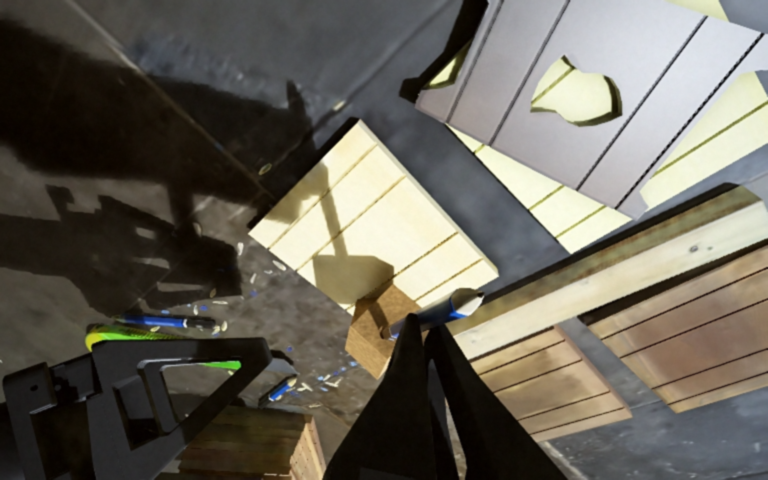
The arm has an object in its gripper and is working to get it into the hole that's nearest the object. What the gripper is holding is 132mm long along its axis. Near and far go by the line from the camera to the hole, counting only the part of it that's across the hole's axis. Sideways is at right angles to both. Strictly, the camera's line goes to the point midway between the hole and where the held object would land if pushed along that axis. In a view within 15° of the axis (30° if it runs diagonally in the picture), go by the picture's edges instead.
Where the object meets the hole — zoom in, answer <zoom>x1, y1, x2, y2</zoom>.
<zoom>320, 270, 420, 370</zoom>
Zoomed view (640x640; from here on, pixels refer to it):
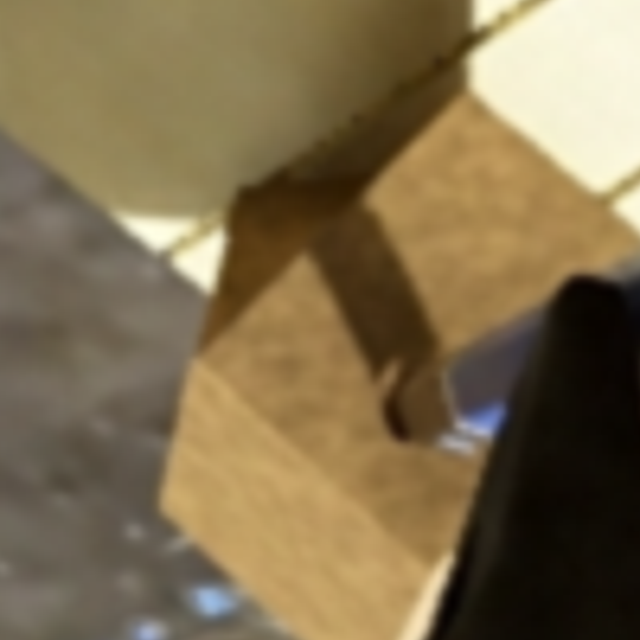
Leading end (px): [438, 409]
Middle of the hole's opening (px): [422, 399]
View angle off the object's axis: 11.1°
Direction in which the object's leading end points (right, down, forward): [-0.17, 0.31, 0.94]
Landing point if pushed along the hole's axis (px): [436, 414]

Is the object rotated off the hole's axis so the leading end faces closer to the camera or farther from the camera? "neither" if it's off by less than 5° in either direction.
Farther

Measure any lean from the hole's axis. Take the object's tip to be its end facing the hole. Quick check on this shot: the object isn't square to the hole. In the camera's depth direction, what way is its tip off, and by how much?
Away from the camera, 15.9°

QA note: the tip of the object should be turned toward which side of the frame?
Right

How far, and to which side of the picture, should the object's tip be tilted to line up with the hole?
7.3° to the right
